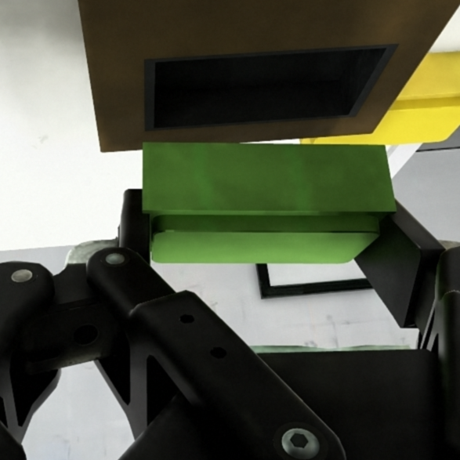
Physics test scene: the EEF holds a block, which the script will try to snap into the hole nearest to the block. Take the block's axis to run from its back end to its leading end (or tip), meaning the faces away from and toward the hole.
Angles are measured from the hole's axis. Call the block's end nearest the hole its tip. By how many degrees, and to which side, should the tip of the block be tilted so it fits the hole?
5.1° to the left

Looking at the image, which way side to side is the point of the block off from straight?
Right

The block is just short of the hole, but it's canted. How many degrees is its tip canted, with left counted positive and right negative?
-5.1°

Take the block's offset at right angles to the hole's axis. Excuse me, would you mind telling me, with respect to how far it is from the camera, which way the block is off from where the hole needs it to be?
Too far from the camera

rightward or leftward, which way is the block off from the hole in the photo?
leftward

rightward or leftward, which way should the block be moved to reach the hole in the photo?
rightward
